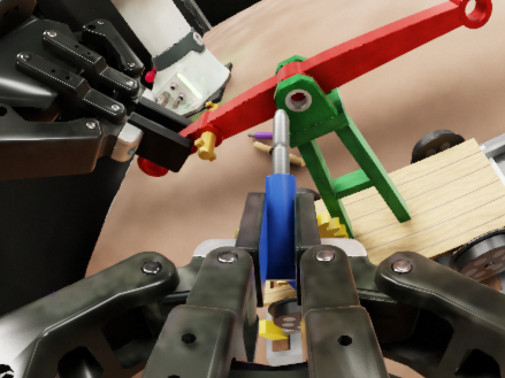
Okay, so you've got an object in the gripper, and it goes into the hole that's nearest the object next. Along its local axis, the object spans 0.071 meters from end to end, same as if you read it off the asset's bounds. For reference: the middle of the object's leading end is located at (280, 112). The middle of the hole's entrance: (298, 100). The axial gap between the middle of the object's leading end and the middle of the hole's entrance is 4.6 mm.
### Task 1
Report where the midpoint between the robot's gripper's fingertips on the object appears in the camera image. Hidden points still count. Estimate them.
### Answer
(281, 219)

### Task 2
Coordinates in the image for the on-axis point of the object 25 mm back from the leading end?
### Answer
(280, 164)

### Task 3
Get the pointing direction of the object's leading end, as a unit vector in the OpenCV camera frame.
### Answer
[-0.01, -0.89, 0.46]

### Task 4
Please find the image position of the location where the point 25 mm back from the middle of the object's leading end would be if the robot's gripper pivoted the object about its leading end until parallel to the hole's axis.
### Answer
(281, 149)

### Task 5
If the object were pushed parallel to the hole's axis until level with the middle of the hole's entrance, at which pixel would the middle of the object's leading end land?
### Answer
(280, 106)

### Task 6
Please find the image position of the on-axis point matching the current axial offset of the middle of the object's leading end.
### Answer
(299, 106)

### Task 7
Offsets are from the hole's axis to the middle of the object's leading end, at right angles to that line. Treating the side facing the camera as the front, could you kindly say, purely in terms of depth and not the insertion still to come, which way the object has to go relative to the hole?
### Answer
Toward the front

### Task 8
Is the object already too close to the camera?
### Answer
No

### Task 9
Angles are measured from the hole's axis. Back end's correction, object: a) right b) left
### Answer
a

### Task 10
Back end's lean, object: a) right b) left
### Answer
b

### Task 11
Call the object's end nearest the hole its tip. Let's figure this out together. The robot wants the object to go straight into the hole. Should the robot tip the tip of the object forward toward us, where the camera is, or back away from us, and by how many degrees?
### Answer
Back away from us, 22.9 degrees.

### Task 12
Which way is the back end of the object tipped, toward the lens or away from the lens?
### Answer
Away from the lens
